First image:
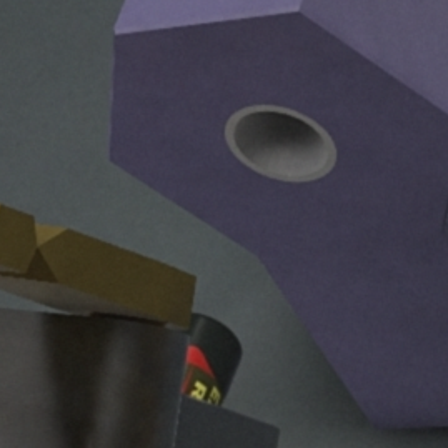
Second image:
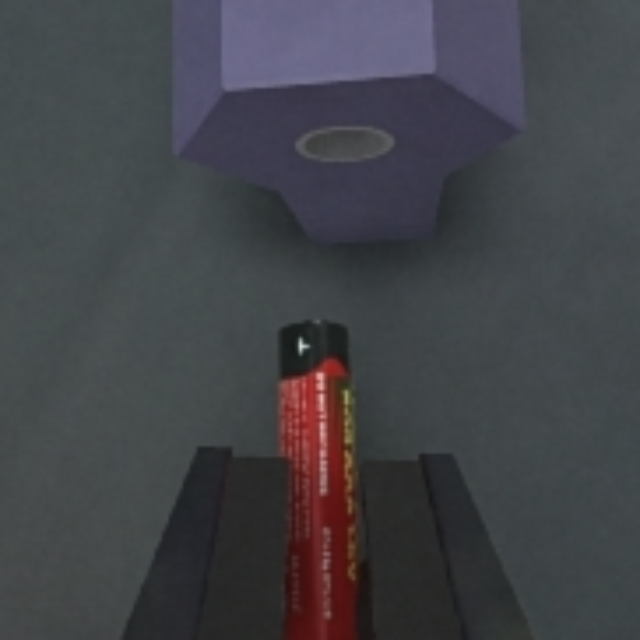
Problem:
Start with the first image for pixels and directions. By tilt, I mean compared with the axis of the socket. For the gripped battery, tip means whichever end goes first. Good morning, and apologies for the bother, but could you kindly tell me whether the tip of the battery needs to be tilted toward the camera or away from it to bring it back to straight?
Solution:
Toward
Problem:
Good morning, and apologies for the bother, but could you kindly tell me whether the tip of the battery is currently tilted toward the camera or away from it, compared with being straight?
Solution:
Away
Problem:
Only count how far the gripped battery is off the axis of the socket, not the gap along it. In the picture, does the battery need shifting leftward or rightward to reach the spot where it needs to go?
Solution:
It needs shifting rightward.
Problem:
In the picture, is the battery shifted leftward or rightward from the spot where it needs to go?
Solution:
It's shifted leftward.
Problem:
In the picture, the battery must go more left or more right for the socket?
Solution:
More right
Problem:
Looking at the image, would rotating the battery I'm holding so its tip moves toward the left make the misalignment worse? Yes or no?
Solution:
No
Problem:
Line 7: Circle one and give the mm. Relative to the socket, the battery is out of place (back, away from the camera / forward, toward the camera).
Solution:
Back, away from the camera, 7.9 mm
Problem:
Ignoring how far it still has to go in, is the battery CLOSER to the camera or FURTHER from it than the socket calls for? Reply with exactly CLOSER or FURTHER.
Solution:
FURTHER
